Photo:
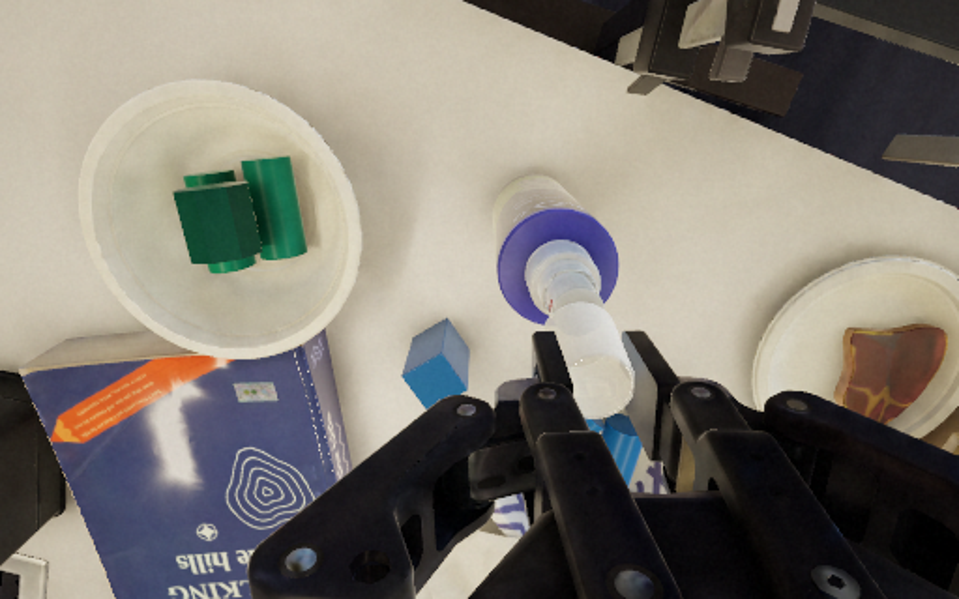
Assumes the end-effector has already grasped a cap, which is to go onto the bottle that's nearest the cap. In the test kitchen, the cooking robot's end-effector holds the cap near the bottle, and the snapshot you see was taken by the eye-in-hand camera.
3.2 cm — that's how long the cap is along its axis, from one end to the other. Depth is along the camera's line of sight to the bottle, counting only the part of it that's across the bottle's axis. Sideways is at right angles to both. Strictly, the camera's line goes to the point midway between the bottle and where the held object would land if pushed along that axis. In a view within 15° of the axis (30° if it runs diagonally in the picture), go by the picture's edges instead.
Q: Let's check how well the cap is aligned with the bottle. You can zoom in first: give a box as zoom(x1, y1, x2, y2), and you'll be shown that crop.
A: zoom(490, 240, 680, 430)
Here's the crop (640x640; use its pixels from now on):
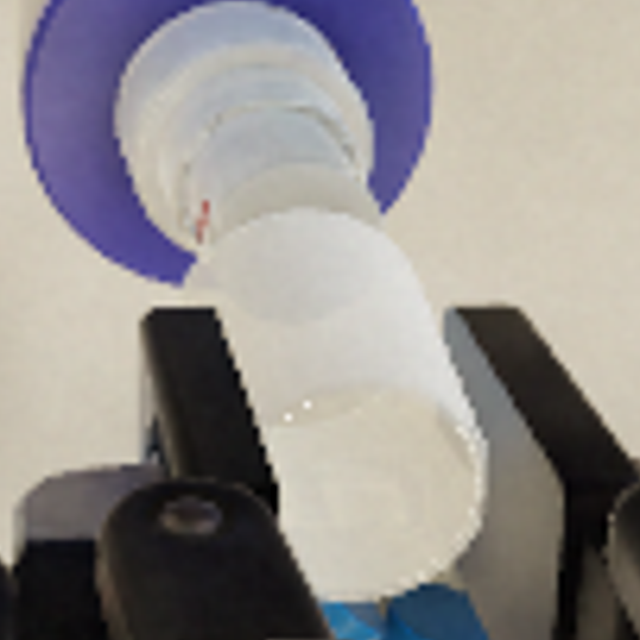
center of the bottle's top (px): (297, 245)
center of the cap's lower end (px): (297, 323)
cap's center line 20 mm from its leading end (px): (335, 426)
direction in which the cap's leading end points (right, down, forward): [0.00, -0.40, 0.92]
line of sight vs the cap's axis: 29 degrees
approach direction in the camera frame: [0.01, -0.32, 0.95]
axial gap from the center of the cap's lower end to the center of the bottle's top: 2.0 mm
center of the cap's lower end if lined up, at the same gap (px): (300, 252)
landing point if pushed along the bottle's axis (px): (293, 316)
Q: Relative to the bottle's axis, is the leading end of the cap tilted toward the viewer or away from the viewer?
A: toward
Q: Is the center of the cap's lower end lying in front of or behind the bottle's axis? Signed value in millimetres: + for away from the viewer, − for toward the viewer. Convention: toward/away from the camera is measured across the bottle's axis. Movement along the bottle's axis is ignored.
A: +6.8
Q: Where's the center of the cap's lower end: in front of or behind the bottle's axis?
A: behind
